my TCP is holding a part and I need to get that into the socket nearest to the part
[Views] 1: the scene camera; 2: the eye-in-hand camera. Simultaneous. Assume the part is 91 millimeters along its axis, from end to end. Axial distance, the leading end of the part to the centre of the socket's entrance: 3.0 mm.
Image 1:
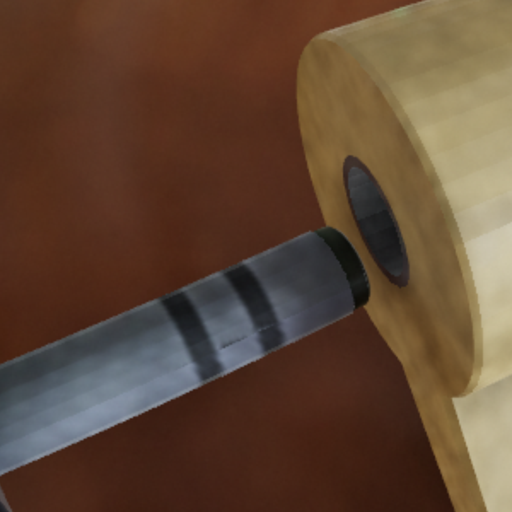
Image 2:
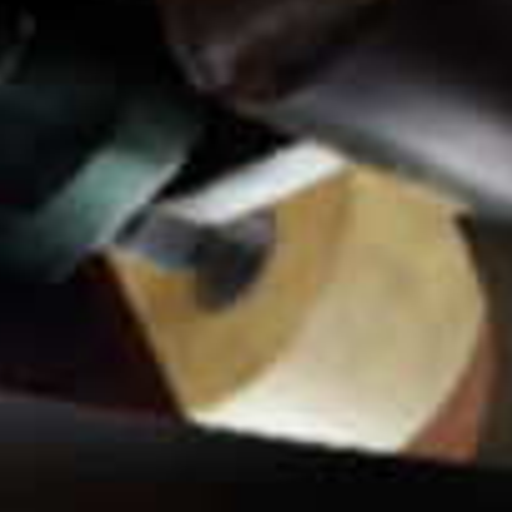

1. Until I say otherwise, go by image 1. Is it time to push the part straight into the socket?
Not yet. Swing the part's back end 3 degrees toward the top of the picture and 5 degrees further from the camera, pivoting on its leading end. Move the part 0.002 m toward the top of the picture and 0.001 m nearer to the camera. Then slide it straight in.
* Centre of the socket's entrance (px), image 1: [374, 222]
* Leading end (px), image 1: [350, 263]
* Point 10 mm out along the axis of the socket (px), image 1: [266, 264]
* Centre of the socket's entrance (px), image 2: [234, 259]
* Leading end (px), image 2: [197, 244]
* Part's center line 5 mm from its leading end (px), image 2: [157, 228]
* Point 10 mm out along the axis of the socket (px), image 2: [158, 217]
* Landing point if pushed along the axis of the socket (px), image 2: [219, 256]
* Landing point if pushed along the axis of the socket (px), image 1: [381, 250]
